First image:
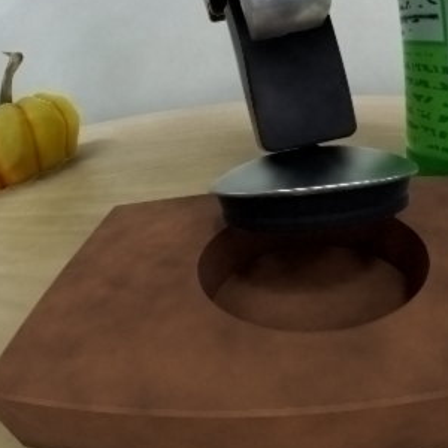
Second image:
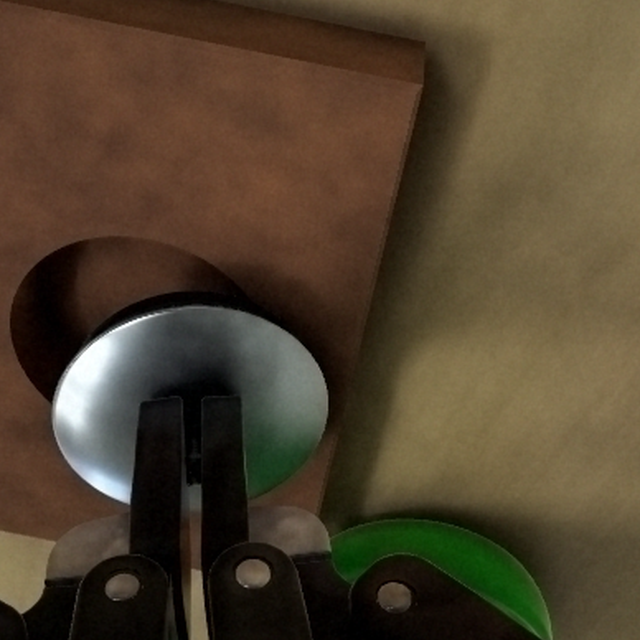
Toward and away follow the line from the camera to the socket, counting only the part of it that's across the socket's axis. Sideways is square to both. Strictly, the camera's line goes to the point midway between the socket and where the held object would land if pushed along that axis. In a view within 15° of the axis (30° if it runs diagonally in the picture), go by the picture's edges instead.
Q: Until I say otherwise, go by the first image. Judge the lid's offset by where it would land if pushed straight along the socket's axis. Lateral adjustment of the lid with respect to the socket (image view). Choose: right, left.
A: Left

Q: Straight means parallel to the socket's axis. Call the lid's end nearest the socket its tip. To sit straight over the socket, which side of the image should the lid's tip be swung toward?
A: Left

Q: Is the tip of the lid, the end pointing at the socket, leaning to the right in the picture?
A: Yes

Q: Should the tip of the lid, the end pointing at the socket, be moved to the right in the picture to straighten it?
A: No

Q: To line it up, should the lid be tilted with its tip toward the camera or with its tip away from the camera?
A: Tilt it 13° with its tip away from the camera.

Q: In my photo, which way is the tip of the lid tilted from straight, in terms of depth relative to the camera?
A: Toward the camera

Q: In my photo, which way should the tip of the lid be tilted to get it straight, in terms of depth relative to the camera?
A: Away from the camera

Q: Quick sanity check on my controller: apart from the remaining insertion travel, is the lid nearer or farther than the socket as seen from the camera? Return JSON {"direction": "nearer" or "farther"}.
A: {"direction": "farther"}

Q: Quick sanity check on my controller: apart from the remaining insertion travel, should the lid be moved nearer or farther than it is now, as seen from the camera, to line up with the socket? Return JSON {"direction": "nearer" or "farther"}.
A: {"direction": "nearer"}

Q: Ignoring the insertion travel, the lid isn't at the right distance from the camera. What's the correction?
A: Bring it closer to the camera.
